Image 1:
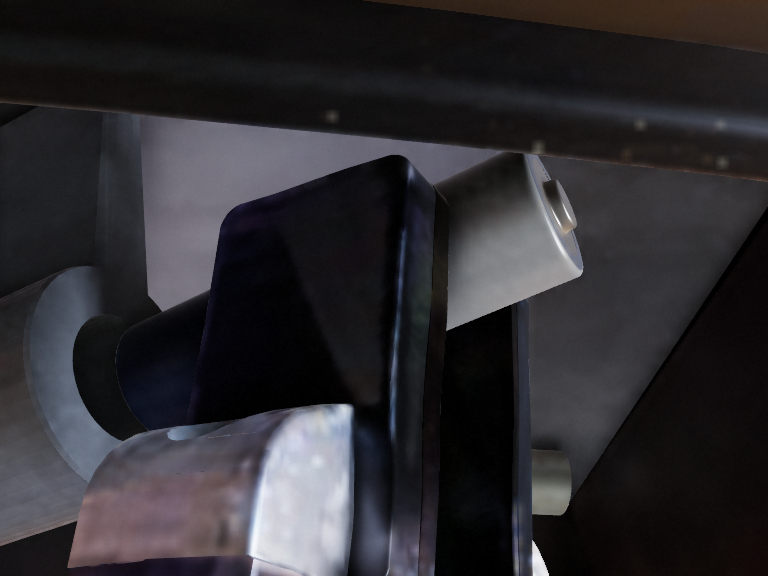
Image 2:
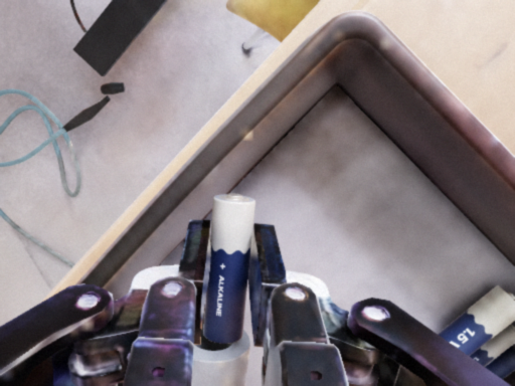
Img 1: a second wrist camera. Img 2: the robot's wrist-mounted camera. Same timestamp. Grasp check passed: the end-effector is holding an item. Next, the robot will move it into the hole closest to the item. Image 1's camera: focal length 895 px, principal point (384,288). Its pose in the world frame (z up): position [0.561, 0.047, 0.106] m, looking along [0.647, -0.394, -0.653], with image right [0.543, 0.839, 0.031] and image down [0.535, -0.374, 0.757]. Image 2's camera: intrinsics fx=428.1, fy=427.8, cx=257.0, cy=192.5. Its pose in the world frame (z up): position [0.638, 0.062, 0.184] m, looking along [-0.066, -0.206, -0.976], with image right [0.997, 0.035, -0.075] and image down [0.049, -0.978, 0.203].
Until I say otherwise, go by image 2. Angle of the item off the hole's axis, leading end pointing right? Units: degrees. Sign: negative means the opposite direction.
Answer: 0
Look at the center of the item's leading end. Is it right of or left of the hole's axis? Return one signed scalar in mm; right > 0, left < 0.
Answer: 3.5
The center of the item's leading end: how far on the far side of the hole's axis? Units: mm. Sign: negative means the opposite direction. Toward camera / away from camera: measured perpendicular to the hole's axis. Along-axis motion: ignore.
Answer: 0.3
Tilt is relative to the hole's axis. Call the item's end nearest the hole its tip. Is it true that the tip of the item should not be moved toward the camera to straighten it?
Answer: Yes
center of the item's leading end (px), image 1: (156,382)
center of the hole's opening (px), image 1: (122,377)
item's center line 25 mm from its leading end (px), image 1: (342,301)
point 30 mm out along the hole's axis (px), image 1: (352,287)
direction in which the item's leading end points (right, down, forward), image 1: [-0.87, 0.38, 0.33]
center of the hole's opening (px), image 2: (212,338)
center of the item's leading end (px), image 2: (223,334)
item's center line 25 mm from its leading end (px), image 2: (228,266)
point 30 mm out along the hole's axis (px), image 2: (219,258)
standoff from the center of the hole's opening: 1.9 mm
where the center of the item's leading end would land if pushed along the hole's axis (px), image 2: (222,338)
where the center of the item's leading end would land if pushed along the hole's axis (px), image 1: (143,387)
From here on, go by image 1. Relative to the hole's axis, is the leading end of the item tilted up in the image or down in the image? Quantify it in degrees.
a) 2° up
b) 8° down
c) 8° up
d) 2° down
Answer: d
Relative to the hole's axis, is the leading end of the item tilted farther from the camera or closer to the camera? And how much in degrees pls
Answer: 1° closer
